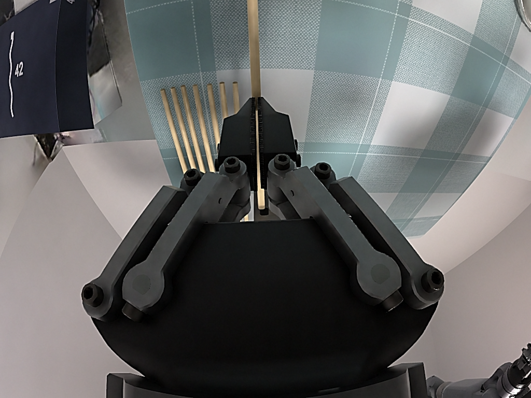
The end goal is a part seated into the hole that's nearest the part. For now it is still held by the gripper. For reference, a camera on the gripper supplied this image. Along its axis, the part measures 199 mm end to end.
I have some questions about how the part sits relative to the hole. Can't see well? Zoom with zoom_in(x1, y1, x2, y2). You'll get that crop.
zoom_in(210, 160, 310, 260)
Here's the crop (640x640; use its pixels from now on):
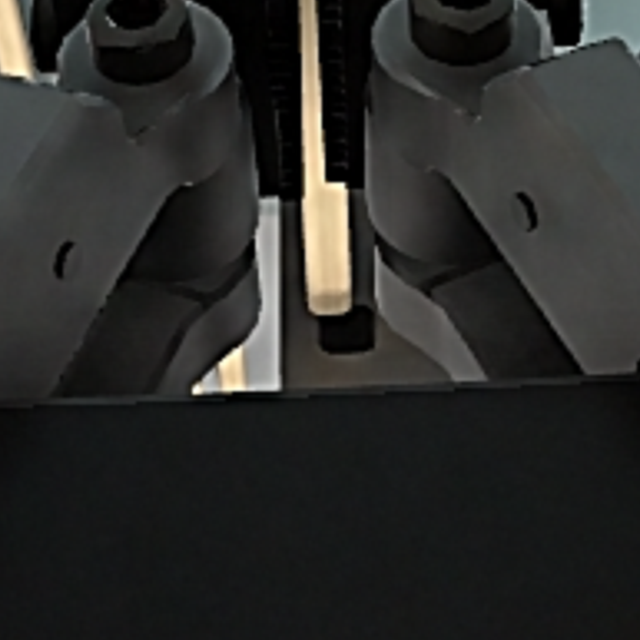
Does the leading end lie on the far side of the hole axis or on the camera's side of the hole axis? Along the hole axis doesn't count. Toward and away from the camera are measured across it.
Far side
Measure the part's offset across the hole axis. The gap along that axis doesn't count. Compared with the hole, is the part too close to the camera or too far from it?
Too far
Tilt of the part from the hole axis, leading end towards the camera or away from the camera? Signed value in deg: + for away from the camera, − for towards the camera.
-3
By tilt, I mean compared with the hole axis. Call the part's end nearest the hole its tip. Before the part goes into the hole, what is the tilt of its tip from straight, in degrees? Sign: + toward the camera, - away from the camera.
+3°
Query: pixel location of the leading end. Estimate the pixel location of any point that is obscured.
(329, 300)
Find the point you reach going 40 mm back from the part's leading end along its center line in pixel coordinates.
(318, 75)
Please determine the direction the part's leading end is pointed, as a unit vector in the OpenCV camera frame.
[0.02, 0.66, 0.75]
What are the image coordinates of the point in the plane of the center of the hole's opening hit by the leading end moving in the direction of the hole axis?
(329, 308)
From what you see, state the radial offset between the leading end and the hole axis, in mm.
4.0 mm
